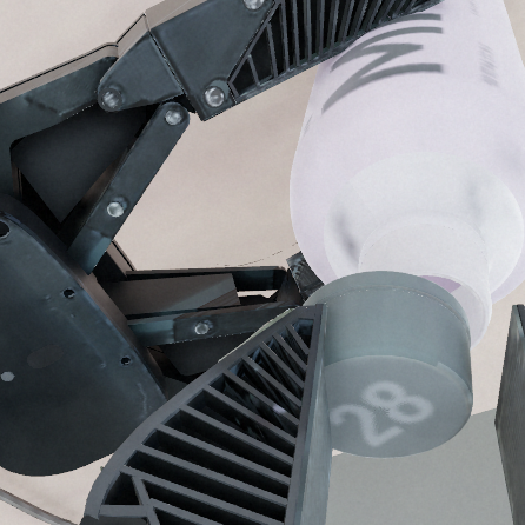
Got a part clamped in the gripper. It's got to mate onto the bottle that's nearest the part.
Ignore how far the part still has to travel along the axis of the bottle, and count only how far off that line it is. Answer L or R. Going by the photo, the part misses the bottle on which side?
L

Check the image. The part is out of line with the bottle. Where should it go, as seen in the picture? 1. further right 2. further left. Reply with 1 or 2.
1

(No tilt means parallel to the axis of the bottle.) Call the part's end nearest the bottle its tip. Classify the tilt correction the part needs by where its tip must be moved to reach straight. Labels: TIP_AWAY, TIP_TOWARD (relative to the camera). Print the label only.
TIP_AWAY

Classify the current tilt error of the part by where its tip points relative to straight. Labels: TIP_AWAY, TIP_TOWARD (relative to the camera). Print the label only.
TIP_TOWARD

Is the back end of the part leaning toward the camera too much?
No

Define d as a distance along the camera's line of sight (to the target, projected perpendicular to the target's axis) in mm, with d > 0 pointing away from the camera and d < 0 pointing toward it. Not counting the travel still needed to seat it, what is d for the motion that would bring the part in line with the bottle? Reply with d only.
4.1

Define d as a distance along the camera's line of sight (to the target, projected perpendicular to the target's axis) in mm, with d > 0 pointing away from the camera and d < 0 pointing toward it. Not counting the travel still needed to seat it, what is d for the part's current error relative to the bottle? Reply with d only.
-4.1
